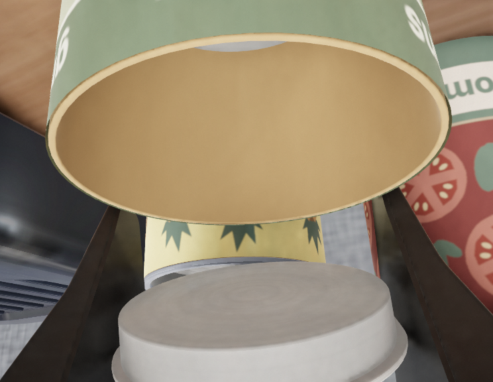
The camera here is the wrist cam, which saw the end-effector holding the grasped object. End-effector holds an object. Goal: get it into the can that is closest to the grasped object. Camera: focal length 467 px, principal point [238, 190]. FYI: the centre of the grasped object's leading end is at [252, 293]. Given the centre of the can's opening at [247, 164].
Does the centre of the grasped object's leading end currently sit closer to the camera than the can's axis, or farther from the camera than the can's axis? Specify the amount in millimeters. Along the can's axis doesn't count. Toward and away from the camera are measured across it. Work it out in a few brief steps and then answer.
Leading end at [252, 293], can at [247, 164]
Gap along the axis ≈ 14.9 mm
Pushed straight in, it lands at [249, 229]
Its miss has a component of 62.7 px farther from the camera
Scale that way ≈ 1.8 px/mm
Offset = 62.7 / 1.8 = 34.8 mm
Answer: farther, 34.8 mm
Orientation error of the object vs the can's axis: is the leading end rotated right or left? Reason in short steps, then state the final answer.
Leading end at [252, 293]
10 mm back along its center line: [256, 336]
If it were straight, that would be at [254, 339]
The difference has a component of 2.4 px right
At about 4.55 px/mm, that's 2.4 / 4.55 = 0.5 mm
Its tail end leans asin(0.5 / 10) = 3° that way, so its leading end points left
Answer: left
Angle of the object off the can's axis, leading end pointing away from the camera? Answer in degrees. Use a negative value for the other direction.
-27
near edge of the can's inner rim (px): [242, 40]
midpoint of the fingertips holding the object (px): [253, 195]
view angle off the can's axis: 64 degrees
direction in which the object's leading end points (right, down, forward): [-0.11, -0.99, -0.07]
